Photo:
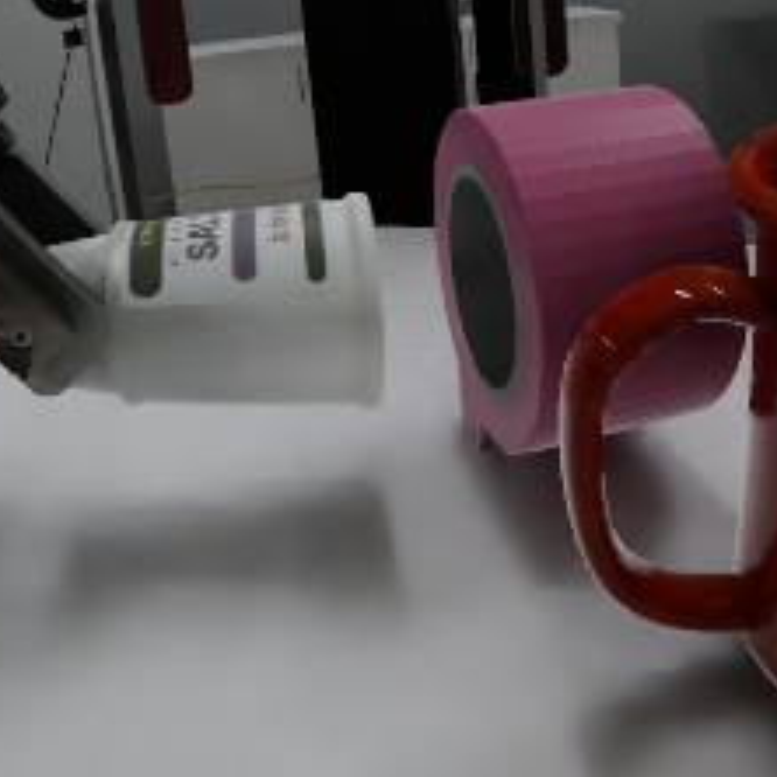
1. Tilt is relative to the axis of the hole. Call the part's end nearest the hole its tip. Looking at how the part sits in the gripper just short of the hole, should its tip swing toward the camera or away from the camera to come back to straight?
Its tip should swing 4° away from the camera.

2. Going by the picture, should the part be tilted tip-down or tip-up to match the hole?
tip-up

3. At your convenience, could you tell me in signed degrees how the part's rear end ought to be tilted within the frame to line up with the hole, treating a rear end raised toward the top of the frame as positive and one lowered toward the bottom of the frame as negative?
-4°

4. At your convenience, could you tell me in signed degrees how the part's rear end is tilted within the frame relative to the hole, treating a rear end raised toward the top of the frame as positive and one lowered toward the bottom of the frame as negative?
+4°
